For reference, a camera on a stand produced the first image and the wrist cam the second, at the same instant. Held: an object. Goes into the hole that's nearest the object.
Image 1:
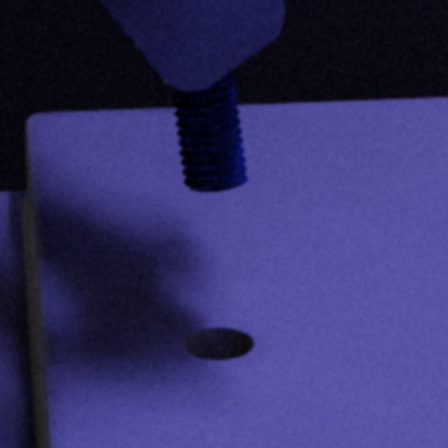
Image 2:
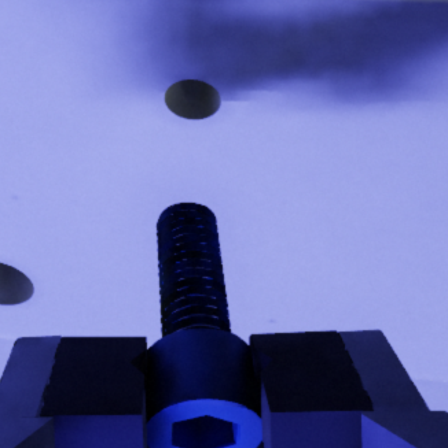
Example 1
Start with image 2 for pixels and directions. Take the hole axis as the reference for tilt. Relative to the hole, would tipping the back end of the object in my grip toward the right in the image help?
No
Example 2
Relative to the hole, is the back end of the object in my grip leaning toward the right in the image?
Yes
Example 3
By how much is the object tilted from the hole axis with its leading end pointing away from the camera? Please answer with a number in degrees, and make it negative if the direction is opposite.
6
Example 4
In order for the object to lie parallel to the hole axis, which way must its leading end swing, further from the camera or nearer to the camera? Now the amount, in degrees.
6 deg nearer
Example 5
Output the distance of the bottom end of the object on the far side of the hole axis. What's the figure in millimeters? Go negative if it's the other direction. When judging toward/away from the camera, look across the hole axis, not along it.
0
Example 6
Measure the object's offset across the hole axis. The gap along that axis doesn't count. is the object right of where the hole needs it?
yes
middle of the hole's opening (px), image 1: (218, 343)
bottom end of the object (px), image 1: (215, 182)
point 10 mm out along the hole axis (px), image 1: (217, 273)
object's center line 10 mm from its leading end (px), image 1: (206, 108)
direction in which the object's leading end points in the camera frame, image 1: [0.11, 0.93, 0.34]
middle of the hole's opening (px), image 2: (192, 100)
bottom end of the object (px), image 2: (186, 220)
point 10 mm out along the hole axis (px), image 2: (188, 148)
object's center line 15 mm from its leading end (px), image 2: (193, 320)
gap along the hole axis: 23 mm
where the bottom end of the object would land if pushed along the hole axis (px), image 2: (196, 100)
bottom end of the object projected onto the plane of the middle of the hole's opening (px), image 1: (218, 341)
